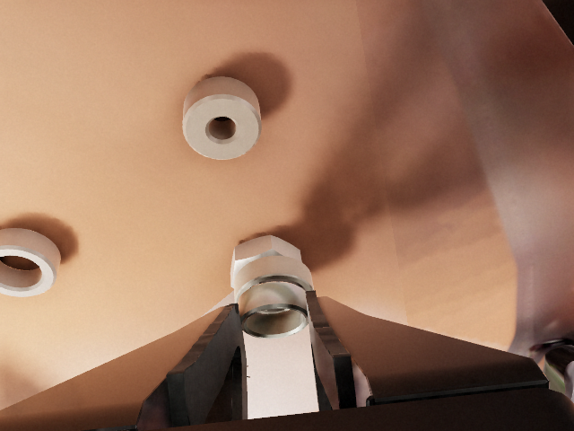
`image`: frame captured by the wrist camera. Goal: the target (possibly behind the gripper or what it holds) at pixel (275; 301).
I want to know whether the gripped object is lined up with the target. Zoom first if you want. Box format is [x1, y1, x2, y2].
[190, 180, 360, 350]
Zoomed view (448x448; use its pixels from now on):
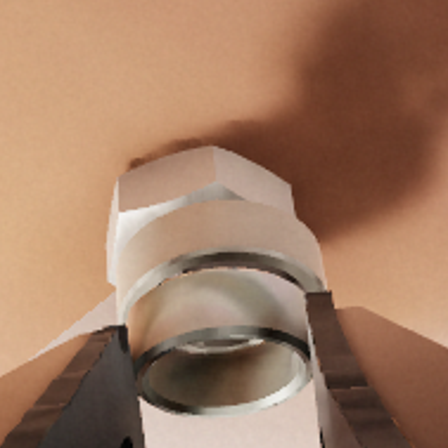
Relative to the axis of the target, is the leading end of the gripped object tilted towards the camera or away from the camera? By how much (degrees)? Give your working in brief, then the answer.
Leading end at [218, 312]
10 mm back along its center line: [226, 407]
If it were straight, that would be at [225, 398]
The difference has a component of 10.8 px away from the camera
At about 6.55 px/mm, that's 10.8 / 6.55 = 1.6 mm
Its rear end leans asin(1.6 / 10) = 9° that way, so its leading end points towards the camera
Final answer: 9° towards
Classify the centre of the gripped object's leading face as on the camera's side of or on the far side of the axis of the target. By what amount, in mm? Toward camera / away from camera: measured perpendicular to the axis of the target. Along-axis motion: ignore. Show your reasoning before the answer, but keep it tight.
Leading end at [218, 312], target at [224, 320]
Gap along the axis ≈ 5.7 mm
Pushed straight on, it lands at [214, 267]
Its miss has a component of 53.5 px towards the camera
Scale that way ≈ 6.46 px/mm
Offset = 53.5 / 6.46 = 8.3 mm
Final answer: 8.3 mm to the camera's side
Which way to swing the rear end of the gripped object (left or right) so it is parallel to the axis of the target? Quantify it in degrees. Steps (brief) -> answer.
Leading end at [218, 312]
10 mm back along its center line: [226, 407]
If it were straight, that would be at [225, 398]
The difference has a component of 0.2 px right
At about 10.99 px/mm, that's 0.2 / 10.99 = 0.0 mm
Its rear end leans asin(0.0 / 10) = 0° that way
Final answer: 0°
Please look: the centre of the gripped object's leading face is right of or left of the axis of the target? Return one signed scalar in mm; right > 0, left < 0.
-0.5
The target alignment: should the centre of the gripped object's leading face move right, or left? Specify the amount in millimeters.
0.5 mm right
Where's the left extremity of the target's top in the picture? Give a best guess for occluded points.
[117, 330]
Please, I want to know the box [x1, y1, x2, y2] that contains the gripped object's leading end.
[126, 264, 310, 357]
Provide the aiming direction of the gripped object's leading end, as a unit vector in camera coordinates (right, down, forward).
[-0.09, -0.79, 0.61]
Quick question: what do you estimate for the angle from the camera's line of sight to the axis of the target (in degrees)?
51
